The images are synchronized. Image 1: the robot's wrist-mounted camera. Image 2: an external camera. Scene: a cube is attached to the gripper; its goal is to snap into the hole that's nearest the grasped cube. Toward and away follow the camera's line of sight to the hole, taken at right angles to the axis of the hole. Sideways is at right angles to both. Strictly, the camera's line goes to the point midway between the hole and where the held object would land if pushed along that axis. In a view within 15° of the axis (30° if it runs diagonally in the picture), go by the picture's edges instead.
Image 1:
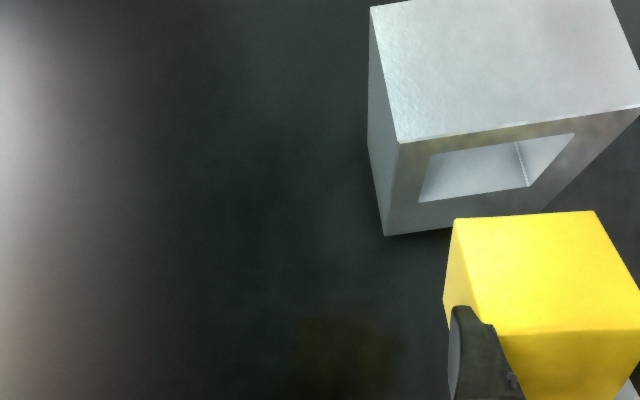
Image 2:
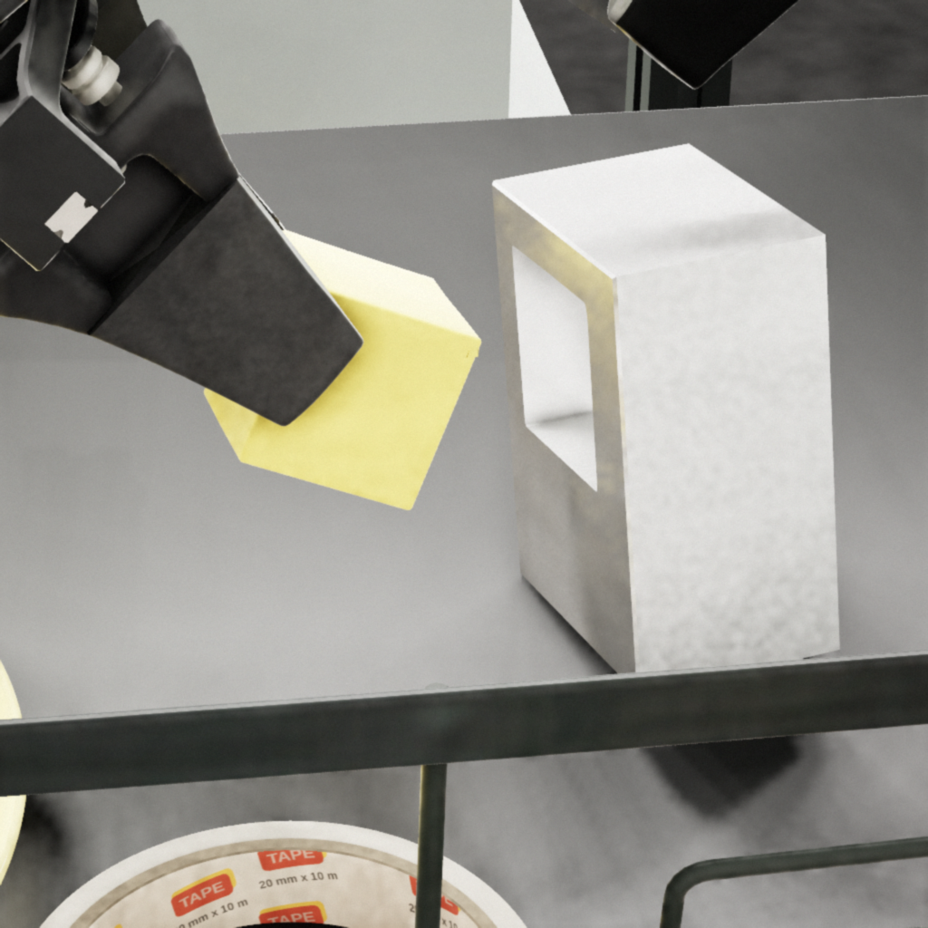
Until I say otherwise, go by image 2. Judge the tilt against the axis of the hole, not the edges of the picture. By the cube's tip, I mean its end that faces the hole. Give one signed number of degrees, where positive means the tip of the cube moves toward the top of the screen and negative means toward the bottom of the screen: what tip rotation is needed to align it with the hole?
27
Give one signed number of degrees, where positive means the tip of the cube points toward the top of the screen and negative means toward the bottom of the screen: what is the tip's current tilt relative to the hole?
-27
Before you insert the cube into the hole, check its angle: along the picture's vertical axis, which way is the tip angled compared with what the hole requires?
Down
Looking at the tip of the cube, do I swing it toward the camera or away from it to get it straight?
Toward
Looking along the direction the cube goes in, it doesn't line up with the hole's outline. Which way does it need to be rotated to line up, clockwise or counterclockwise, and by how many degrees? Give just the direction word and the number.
counterclockwise 2
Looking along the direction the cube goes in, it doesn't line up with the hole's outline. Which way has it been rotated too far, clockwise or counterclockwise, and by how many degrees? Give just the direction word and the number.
clockwise 2
